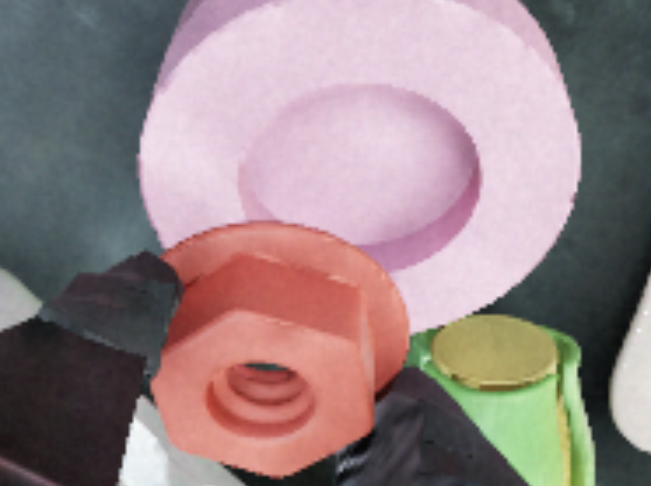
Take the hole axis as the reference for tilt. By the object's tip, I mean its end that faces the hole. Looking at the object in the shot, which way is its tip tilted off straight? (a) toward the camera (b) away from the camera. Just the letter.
b
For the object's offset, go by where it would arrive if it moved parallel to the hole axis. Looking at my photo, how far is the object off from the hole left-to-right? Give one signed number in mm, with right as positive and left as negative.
-11.2 mm
